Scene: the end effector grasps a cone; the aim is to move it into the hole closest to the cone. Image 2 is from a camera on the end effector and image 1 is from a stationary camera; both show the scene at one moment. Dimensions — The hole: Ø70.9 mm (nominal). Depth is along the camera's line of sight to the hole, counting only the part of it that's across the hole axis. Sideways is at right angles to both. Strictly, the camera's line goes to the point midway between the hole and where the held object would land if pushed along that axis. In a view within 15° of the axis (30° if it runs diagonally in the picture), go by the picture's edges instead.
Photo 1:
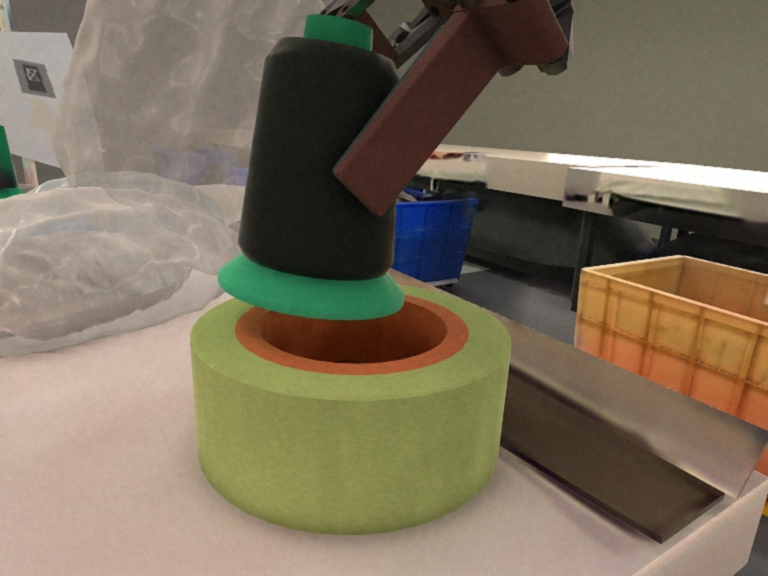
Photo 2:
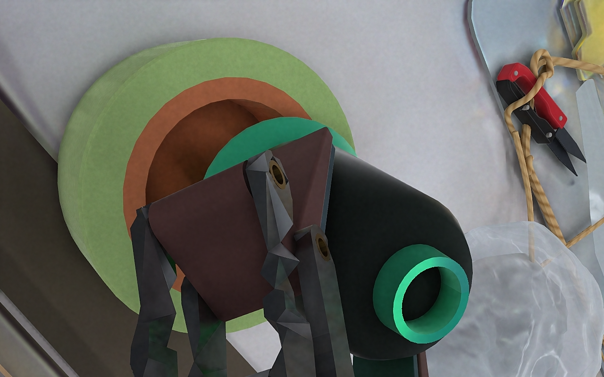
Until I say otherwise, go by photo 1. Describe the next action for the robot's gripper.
Swing the cone's rear end 7° left, pivoting on its leading end. Shift the cone 15.3 mm right and 6.7 mm towards the camera. Then guide it straight in.
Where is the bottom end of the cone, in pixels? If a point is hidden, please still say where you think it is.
[313, 287]
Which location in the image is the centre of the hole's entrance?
[353, 323]
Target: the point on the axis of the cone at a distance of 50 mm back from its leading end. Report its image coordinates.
[331, 153]
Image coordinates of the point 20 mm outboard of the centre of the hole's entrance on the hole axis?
[355, 271]
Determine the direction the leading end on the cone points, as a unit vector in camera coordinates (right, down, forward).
[-0.16, 0.95, 0.25]
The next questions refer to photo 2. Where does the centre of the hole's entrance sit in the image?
[235, 191]
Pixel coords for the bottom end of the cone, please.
[285, 208]
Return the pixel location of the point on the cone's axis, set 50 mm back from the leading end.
[344, 246]
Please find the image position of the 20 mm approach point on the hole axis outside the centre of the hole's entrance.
[258, 201]
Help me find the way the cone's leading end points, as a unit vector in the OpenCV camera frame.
[-0.39, -0.21, 0.90]
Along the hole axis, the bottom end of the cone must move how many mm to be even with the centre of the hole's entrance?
11.6 mm
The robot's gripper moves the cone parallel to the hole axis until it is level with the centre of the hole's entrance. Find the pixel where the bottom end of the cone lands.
[271, 202]
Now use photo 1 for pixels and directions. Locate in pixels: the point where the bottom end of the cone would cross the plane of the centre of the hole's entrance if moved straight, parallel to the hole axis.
[313, 316]
